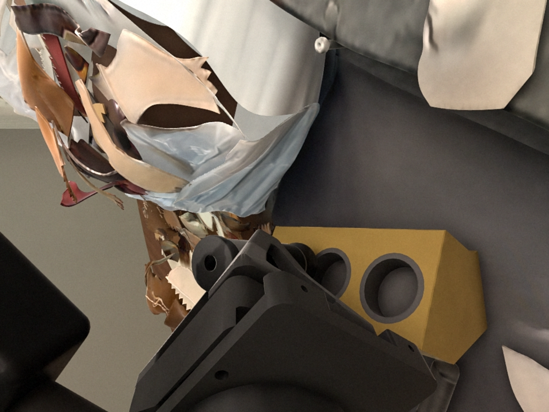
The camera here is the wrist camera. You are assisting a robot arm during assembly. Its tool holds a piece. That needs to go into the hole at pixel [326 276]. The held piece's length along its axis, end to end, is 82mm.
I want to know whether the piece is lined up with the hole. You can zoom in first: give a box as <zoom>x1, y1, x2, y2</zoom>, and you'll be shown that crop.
<zoom>170, 150, 400, 380</zoom>
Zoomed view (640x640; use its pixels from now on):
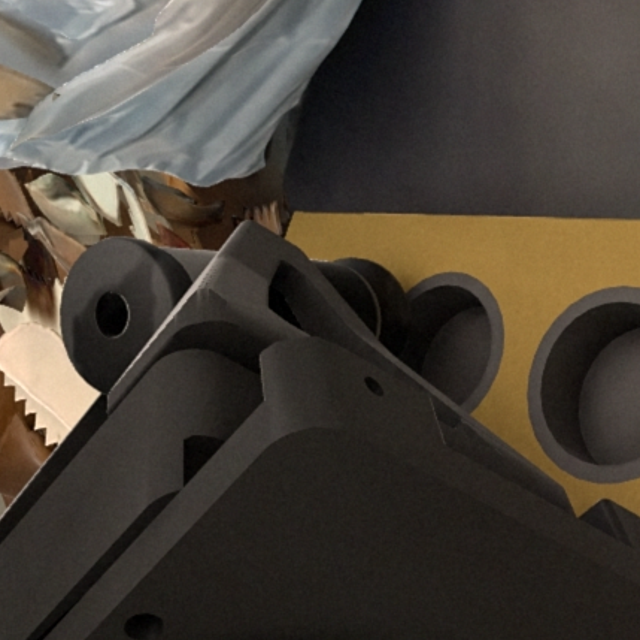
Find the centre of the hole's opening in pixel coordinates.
(434, 350)
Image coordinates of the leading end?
(361, 320)
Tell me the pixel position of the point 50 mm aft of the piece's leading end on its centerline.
(228, 317)
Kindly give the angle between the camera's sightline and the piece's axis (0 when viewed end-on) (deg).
32°
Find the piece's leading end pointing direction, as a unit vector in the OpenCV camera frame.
[0.58, 0.14, 0.80]
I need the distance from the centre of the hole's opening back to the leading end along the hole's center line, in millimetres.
6 mm
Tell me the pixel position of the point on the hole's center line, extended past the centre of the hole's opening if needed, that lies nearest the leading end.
(415, 341)
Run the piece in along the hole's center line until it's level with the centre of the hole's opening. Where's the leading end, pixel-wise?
(379, 329)
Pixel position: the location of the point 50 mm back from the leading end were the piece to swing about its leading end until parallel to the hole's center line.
(202, 237)
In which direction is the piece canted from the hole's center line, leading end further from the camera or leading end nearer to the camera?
Further
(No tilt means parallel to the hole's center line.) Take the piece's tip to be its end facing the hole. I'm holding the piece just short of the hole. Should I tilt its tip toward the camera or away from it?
Toward the camera.
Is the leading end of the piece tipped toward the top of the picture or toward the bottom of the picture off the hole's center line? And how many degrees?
Up, 13°
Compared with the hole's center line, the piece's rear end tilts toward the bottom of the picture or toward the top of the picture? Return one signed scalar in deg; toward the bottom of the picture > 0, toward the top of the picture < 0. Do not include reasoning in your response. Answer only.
+13
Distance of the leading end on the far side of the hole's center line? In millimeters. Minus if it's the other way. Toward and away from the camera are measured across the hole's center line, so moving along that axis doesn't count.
+19
